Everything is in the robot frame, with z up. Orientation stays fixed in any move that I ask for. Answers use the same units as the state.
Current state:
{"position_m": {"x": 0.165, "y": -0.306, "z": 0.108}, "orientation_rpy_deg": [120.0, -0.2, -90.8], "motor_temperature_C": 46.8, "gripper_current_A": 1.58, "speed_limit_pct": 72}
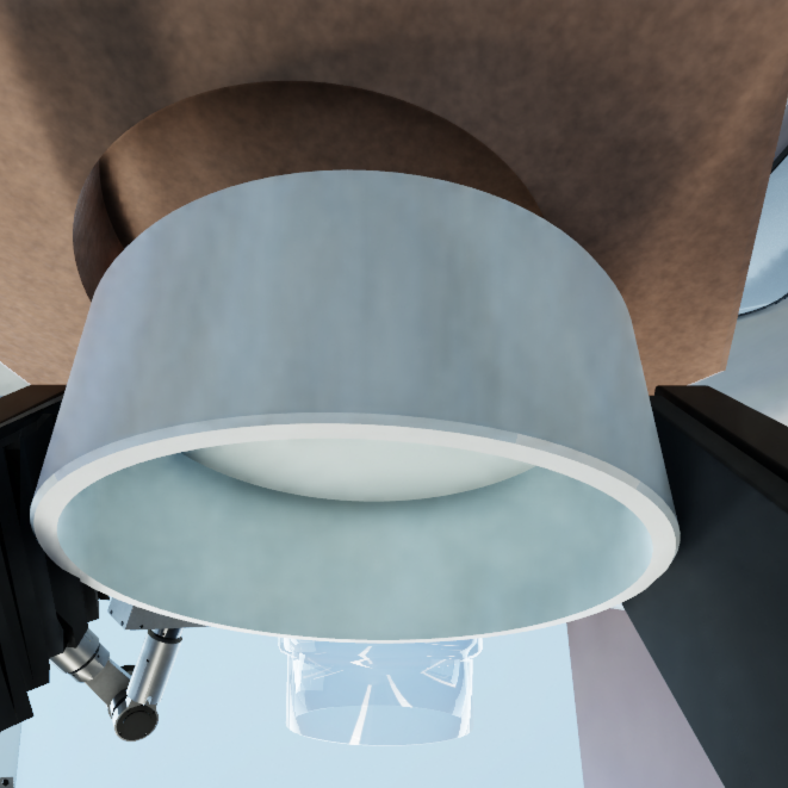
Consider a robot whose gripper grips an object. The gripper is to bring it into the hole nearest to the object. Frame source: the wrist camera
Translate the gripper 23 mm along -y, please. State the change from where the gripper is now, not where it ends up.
{"x": 0.000, "y": -0.023, "z": 0.000}
